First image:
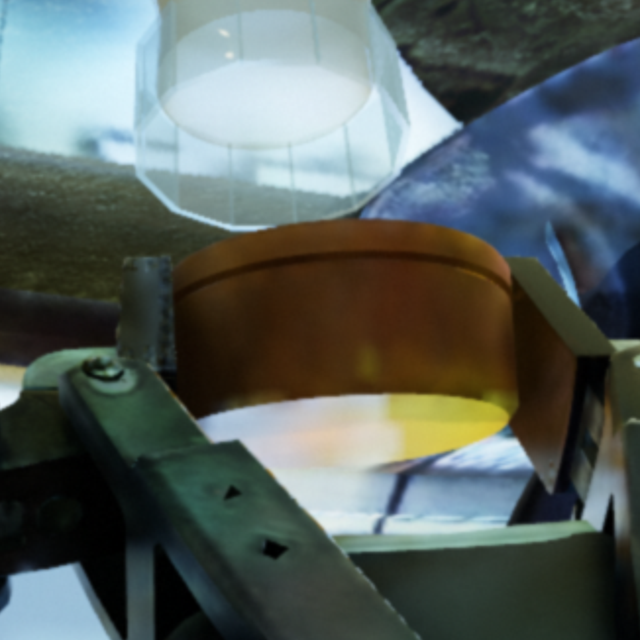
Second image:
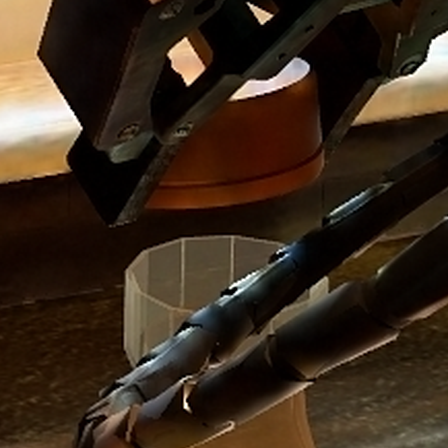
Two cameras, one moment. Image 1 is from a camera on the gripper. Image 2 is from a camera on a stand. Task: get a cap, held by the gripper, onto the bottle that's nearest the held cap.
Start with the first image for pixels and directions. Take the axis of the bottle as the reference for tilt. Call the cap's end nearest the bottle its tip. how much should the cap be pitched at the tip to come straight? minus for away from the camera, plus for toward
-10°
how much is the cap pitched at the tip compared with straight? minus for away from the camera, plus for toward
+10°
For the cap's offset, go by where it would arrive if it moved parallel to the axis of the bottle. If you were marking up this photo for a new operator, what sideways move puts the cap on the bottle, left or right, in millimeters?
Left, 8 mm
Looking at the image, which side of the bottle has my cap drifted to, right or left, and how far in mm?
Right, 8 mm
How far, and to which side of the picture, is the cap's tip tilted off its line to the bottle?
2° to the right
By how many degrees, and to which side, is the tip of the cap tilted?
2° to the right
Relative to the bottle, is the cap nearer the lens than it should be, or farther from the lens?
Nearer
